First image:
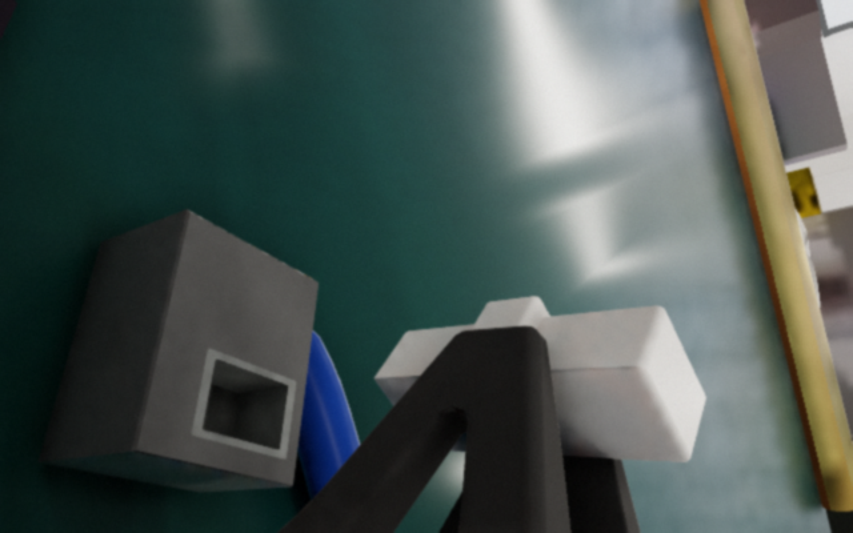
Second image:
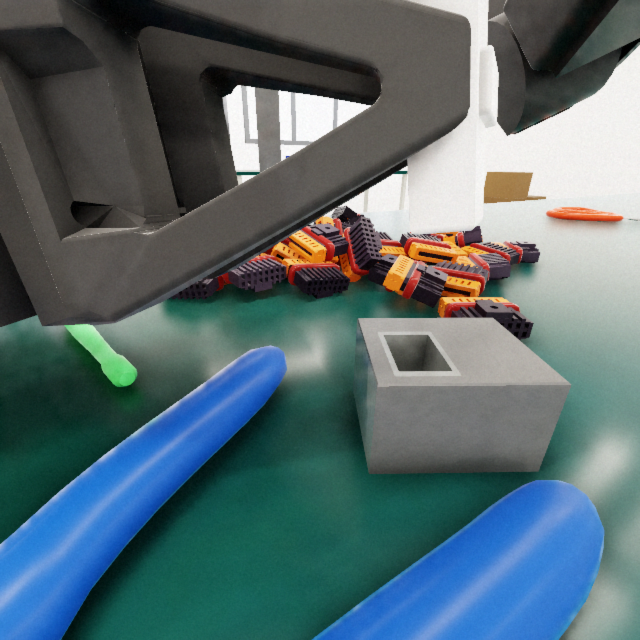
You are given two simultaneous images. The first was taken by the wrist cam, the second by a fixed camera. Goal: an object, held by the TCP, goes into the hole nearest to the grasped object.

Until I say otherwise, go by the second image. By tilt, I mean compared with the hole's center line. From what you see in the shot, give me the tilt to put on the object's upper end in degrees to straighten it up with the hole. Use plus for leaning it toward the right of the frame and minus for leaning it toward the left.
9°
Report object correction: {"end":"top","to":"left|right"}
{"end":"top","to":"right"}
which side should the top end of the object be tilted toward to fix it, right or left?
right
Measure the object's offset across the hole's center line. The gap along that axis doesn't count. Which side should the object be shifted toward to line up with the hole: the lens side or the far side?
the far side
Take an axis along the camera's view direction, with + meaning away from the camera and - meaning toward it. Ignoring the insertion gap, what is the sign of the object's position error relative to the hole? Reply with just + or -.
-
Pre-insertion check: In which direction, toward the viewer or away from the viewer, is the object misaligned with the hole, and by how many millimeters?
Toward the viewer, 6.4 mm
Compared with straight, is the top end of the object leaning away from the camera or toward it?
Away
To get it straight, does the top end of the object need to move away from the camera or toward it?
Toward
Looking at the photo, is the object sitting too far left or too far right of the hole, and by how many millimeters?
Too far right, 3.4 mm
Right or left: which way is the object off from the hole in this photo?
It's off to the right.
